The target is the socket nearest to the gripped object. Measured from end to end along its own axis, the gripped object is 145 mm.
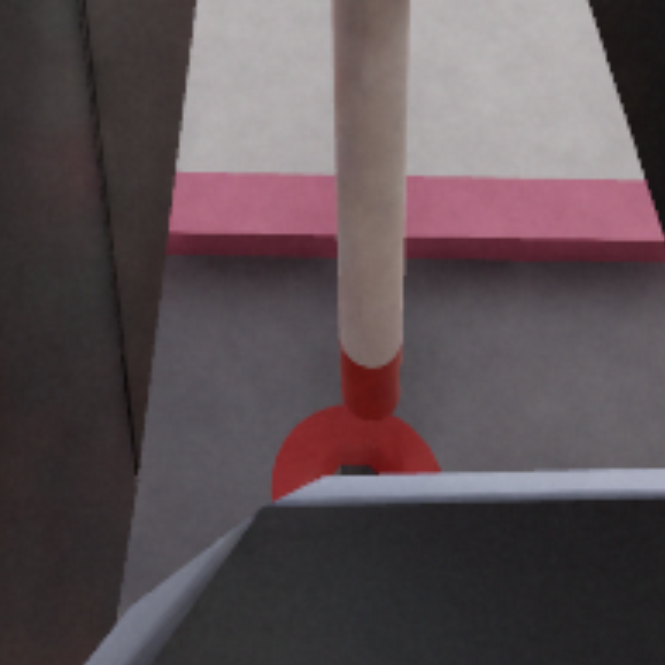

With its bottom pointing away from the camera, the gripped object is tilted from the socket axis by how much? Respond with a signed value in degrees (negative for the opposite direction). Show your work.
If it were straight, the gripped object would be seen about 32° from end-on
It's seen about 23° from end-on
Its rear end leans 32 - 23 = 9° closer to the camera, so its bottom points farther from the camera
=> +9

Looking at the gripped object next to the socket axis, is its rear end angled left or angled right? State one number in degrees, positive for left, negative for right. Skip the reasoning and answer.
+3

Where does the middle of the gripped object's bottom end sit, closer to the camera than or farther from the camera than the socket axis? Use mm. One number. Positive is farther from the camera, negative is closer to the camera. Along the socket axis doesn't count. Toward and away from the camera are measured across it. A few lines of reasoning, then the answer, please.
Bottom at (370, 404), socket at (359, 492)
Gap along the axis ≈ 18.8 mm
Pushed straight in, it lands at (358, 495)
Its miss has a component of 3.1 px closer to the camera
Scale that way ≈ 8.28 px/mm
Offset = 3.1 / 8.28 = 0.4 mm
=> -0.4
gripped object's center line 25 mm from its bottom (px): (370, 299)
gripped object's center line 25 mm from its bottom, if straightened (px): (388, 269)
